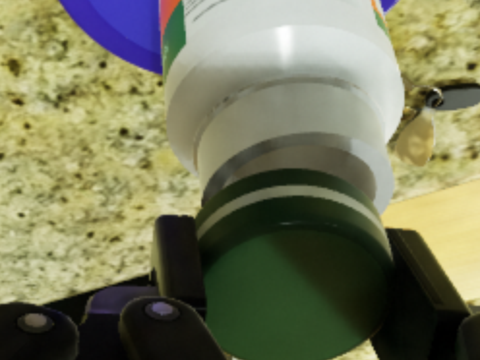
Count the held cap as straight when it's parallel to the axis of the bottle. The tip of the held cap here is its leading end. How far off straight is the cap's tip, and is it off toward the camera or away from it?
13°, away from the camera
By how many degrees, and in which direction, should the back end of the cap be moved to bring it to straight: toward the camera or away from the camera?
13°, away from the camera
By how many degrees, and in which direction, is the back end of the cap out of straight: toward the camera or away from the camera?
13°, toward the camera
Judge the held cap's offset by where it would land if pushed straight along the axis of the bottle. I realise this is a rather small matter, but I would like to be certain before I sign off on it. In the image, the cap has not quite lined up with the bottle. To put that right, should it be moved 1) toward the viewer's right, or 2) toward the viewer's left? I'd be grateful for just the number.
1
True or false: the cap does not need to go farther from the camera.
True
